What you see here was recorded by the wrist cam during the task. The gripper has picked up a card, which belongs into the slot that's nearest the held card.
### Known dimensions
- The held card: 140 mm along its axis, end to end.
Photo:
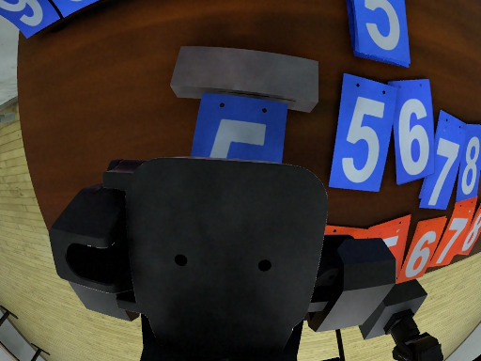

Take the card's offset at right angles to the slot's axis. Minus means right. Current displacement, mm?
8.1 mm
